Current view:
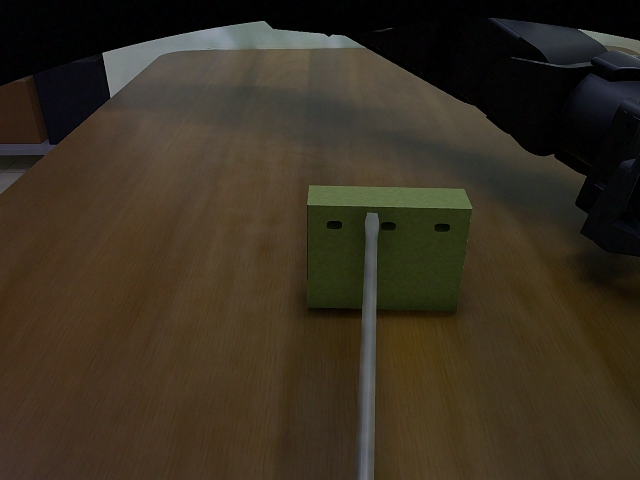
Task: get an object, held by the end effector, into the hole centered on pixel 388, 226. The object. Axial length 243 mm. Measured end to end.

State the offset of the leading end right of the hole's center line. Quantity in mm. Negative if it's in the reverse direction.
-6.4

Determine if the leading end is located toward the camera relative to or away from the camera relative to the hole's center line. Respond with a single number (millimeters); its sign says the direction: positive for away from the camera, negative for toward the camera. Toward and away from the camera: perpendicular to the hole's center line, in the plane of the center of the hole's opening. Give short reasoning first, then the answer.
Leading end at (372, 213), hole at (388, 226)
Gap along the axis ≈ 4.6 mm
Pushed straight in, it lands at (371, 208)
Its miss has a component of 19.5 px toward the camera
Scale that way ≈ 1.94 px/mm
Offset = 19.5 / 1.94 = 10.1 mm
So: -10.1

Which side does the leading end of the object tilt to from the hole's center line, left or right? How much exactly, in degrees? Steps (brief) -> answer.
Leading end at (372, 213)
50 mm back along its center line: (370, 274)
If it were straight, that would be at (378, 273)
The difference has a component of 8.7 px left
At about 2.67 px/mm, that's 8.7 / 2.67 = 3.3 mm
Its tail end leans asin(3.3 / 50) = 4° that way, so its leading end points right
So: Right, 4°

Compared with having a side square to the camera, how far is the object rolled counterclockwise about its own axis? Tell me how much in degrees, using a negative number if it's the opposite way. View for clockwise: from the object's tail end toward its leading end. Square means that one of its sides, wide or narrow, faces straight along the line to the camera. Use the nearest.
-3

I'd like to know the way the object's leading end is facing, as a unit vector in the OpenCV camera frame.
[0.09, -0.49, 0.86]

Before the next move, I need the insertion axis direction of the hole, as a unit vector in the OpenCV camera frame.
[0.03, -0.49, 0.87]

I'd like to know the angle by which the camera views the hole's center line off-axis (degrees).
28°

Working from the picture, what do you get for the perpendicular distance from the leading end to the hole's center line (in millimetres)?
11.9 mm
